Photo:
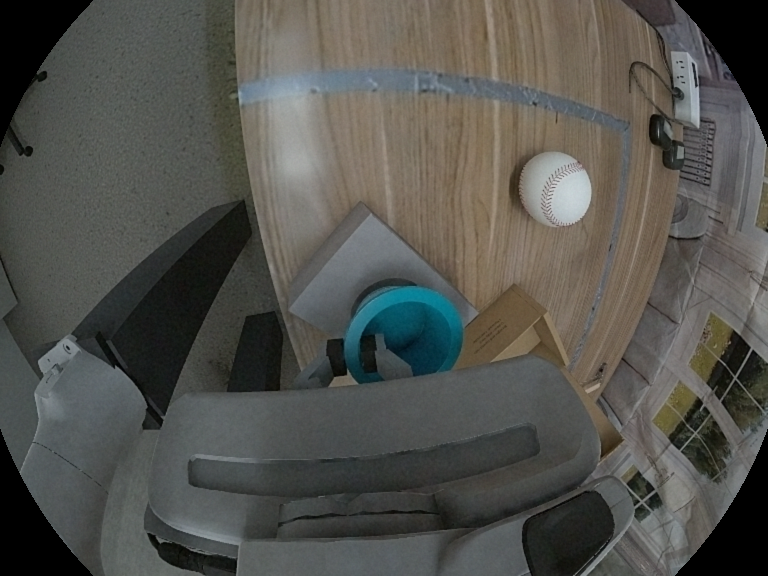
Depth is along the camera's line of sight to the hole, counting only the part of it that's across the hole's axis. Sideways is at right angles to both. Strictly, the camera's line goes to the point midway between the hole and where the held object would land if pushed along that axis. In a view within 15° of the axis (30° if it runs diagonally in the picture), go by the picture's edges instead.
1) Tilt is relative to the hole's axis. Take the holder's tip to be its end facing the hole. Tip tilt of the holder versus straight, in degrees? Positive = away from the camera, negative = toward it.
+12.9°
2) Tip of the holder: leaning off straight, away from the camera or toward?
Away
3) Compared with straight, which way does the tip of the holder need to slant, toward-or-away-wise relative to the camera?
Toward the camera
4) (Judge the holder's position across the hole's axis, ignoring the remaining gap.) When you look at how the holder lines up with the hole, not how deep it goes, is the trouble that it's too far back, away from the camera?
No
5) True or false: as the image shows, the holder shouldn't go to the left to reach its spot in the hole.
True
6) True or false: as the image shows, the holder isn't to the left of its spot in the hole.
False
